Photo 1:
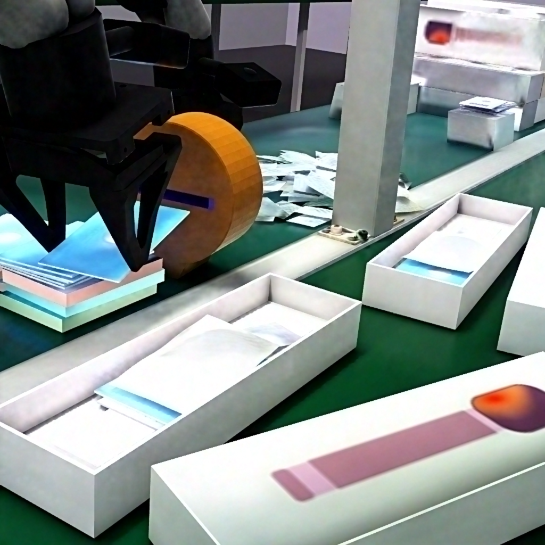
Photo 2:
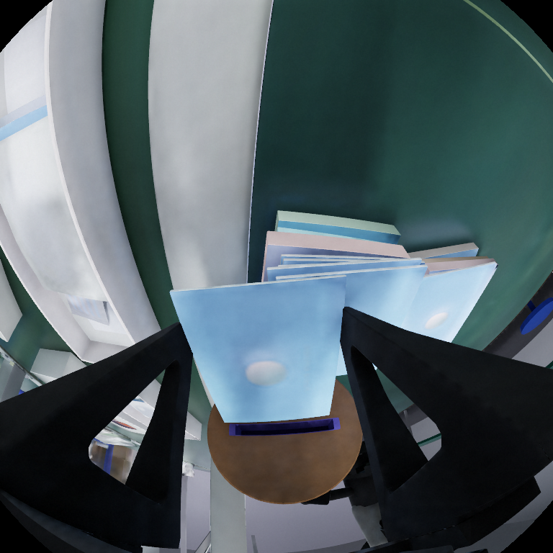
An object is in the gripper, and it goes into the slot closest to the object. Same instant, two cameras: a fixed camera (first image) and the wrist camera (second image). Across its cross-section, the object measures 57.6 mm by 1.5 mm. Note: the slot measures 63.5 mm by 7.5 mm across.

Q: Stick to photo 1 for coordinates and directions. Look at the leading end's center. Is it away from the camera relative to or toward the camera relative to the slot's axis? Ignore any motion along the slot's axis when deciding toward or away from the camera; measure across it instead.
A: toward
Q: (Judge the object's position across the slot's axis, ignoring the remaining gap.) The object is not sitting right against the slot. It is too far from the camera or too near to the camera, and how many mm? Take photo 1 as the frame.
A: Too near to the camera, by 3.3 mm.
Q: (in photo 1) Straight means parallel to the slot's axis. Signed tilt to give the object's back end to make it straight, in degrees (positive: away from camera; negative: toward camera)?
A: -6°
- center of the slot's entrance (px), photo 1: (168, 194)
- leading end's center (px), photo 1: (152, 204)
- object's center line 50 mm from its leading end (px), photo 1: (111, 242)
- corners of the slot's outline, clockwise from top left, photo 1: (130, 181), (208, 198), (208, 208), (129, 191)
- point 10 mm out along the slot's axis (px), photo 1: (160, 198)
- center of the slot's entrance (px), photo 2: (284, 428)
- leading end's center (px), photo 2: (276, 420)
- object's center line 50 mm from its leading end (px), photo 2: (267, 361)
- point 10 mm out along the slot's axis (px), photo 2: (284, 425)
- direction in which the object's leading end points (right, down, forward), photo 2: [0.08, 0.87, 0.48]
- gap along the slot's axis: 2.72 cm
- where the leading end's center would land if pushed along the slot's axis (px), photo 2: (278, 429)
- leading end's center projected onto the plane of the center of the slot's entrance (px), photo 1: (173, 195)
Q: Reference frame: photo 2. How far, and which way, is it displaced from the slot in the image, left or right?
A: 3.8 mm left
